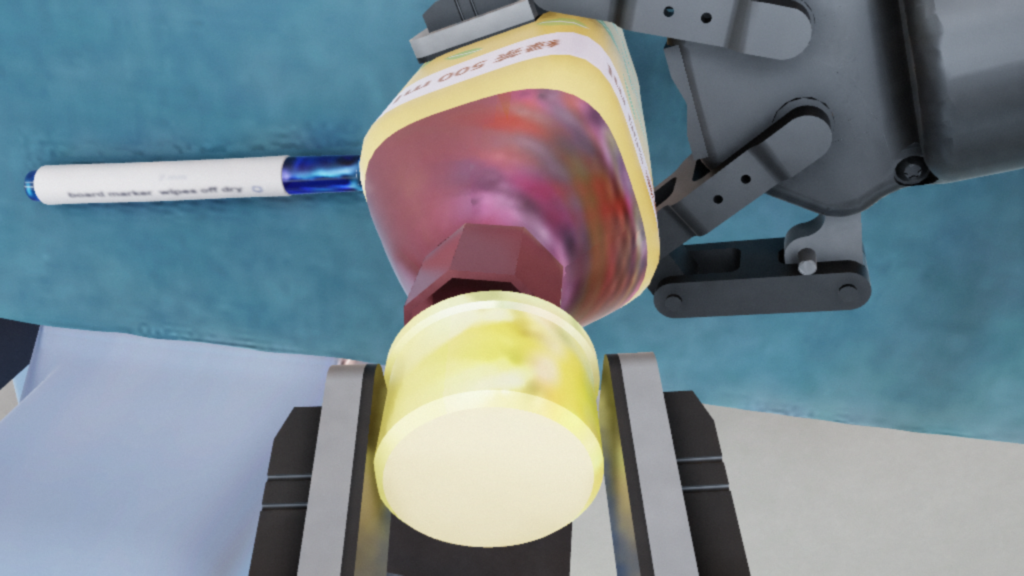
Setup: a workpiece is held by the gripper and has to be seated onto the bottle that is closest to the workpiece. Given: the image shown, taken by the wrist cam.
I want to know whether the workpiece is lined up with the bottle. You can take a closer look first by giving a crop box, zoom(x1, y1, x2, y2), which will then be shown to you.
zoom(370, 220, 700, 550)
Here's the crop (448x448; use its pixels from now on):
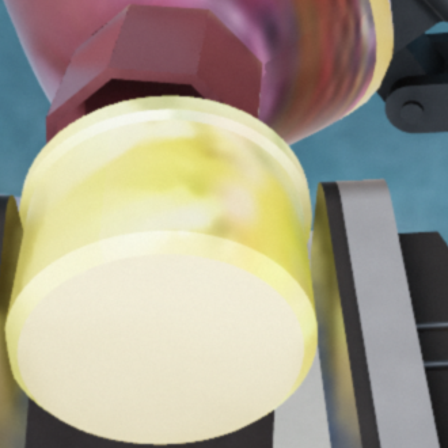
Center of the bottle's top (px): [149, 164]
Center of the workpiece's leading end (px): [166, 208]
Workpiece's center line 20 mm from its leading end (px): [166, 336]
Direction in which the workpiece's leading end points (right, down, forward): [-0.02, -0.56, 0.83]
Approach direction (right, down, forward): [0.10, -0.46, 0.88]
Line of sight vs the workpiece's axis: 40 degrees
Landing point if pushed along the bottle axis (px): [175, 164]
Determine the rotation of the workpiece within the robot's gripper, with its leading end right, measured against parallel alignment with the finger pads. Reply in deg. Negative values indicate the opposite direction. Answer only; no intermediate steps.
0
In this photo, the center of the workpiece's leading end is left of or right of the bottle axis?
Right
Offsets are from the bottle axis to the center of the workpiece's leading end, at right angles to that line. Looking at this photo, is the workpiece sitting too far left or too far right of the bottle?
It's sitting too far right.
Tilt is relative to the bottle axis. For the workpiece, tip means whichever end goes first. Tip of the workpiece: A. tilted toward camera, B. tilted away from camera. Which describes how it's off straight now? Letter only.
A
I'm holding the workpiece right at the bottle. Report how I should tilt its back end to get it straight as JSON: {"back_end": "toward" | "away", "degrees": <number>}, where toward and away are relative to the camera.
{"back_end": "toward", "degrees": 5}
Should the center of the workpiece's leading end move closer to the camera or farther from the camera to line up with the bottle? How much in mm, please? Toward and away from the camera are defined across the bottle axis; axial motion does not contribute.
Farther, 1 mm
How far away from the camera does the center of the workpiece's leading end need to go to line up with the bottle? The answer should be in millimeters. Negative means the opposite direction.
1
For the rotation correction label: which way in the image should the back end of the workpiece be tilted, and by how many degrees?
Left, 8°
